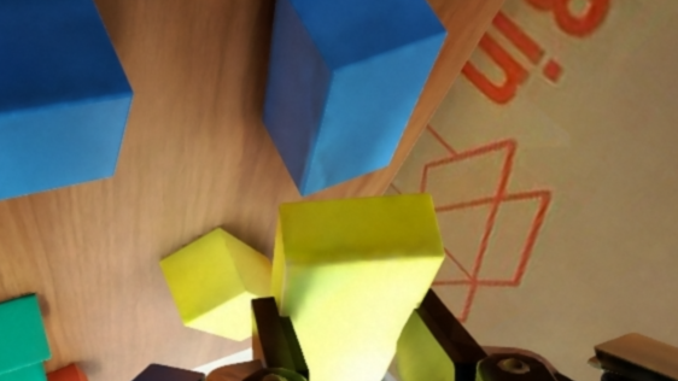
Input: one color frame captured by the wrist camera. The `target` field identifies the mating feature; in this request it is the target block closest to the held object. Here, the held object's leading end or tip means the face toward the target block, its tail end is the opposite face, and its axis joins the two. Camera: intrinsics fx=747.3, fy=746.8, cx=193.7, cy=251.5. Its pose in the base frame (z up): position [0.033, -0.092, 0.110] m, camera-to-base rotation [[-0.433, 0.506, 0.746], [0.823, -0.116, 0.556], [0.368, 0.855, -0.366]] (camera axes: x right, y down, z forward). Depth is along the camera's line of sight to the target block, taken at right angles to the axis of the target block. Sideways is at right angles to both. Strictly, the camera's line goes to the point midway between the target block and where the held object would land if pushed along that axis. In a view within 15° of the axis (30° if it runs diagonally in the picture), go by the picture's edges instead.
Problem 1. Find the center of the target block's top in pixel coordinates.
(365, 126)
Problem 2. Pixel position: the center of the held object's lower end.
(328, 297)
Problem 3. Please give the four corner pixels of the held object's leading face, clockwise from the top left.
(278, 201), (431, 190), (360, 360), (261, 367)
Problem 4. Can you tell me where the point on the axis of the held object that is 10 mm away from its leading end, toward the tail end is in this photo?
(334, 335)
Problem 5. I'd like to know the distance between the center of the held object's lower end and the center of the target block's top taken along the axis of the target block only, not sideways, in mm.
35.6
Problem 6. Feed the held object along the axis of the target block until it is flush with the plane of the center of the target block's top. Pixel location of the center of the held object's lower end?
(269, 178)
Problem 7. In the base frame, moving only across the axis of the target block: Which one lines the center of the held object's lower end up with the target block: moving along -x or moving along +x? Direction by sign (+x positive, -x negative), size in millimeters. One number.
-20.8
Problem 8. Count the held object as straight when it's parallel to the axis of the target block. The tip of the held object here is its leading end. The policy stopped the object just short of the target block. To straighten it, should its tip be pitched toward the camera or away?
Its tip should be pitched toward the camera.
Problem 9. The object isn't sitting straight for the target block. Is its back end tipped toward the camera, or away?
Toward
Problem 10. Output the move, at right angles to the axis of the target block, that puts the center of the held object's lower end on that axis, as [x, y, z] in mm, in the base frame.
[-20.8, 18.2, 0.0]
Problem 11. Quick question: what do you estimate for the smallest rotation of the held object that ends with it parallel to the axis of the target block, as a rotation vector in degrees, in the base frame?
[-19, -3, 0]
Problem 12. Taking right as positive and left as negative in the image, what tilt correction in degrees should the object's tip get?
-15°
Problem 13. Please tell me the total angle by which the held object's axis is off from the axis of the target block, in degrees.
19
